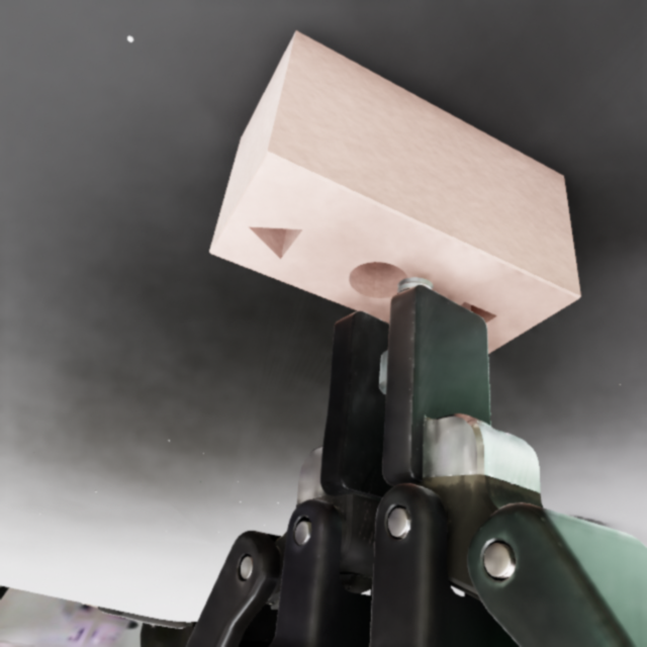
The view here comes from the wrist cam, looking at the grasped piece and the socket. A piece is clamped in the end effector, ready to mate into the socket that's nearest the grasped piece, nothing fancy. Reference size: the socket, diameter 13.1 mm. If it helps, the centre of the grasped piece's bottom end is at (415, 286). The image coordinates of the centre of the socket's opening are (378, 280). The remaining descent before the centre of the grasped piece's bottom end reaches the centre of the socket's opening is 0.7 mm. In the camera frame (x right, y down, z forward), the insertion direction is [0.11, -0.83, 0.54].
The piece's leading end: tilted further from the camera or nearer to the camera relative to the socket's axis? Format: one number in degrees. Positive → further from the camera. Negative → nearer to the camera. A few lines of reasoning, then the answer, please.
If it were straight, the piece would be seen about 53° from end-on
It's seen about 60° from end-on
Its rear end leans 60 - 53 = 7° further from the camera, so its leading end points nearer to the camera
So: -7
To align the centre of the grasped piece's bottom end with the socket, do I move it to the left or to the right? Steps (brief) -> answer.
Leading end at (415, 286), socket at (378, 280)
Gap along the axis ≈ 0.7 mm
Pushed straight in, it lands at (415, 283)
Its miss has a component of 37.1 px to the right
Scale that way ≈ 4.58 px/mm
Offset = 37.1 / 4.58 = 8.1 mm
So: left
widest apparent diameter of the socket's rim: 60 px
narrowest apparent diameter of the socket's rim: 36 px
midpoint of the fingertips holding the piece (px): (405, 320)
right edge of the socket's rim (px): (408, 282)
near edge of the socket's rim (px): (378, 261)
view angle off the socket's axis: 53 deg
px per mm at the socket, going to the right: 4.5
